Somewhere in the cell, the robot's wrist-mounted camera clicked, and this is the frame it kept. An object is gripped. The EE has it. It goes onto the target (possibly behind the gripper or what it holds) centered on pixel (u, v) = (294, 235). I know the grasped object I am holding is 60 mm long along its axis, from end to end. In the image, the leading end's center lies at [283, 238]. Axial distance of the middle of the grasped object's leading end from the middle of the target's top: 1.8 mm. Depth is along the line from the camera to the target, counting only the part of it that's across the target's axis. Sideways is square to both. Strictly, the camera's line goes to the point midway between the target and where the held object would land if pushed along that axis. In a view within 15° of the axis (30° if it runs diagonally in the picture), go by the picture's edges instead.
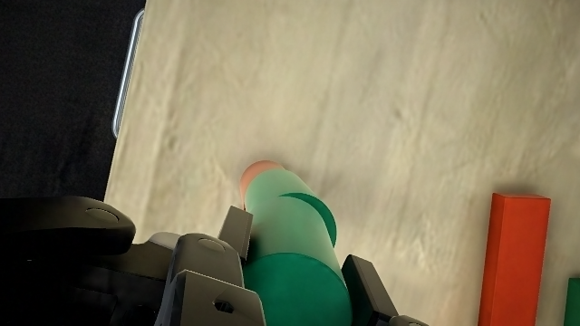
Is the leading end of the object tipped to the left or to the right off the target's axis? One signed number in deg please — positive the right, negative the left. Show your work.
Leading end at [283, 238]
50 mm back along its center line: [285, 300]
If it were straight, that would be at [309, 298]
The difference has a component of 22.0 px to the left
At about 4.24 px/mm, that's 22.0 / 4.24 = 5.2 mm
Its tail end leans asin(5.2 / 50) = 6° that way, so its leading end points to the right
Final answer: +6
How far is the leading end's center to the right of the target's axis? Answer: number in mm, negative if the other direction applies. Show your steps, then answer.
Leading end at [283, 238], target at [294, 235]
Gap along the axis ≈ 1.8 mm
Pushed straight on, it lands at [283, 237]
Its miss has a component of 11.4 px to the left
Scale that way ≈ 2.95 px/mm
Offset = 11.4 / 2.95 = 3.9 mm
Final answer: -3.9
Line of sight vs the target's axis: 18°
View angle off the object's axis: 17°
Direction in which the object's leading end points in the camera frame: [-0.02, -0.14, 0.99]
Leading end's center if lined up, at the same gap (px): [295, 236]
